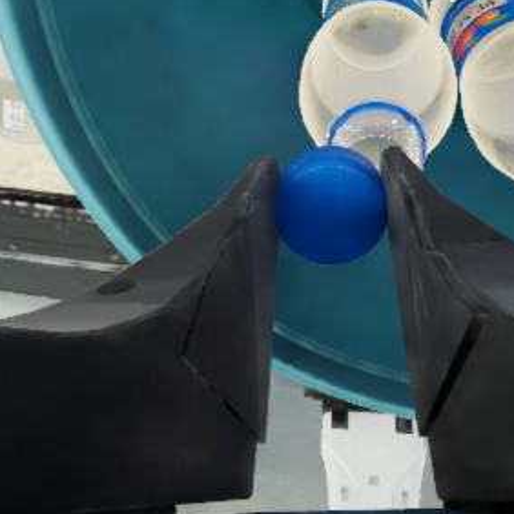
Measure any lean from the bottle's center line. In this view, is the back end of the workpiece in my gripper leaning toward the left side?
No
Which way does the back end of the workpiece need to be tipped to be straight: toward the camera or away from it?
The back end needs to be tipped away from the camera.
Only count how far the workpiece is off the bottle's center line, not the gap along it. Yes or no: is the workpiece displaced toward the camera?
No
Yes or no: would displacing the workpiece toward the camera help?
Yes
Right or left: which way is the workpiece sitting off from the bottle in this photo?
left
